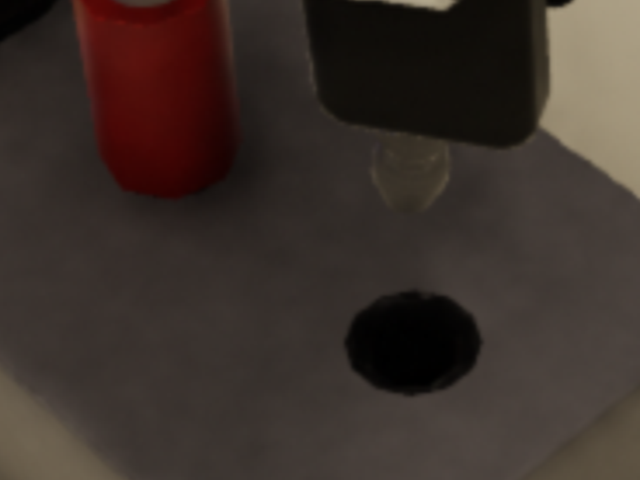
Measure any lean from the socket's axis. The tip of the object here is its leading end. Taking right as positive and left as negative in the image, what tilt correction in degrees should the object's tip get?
5°

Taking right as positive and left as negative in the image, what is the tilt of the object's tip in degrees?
-5°
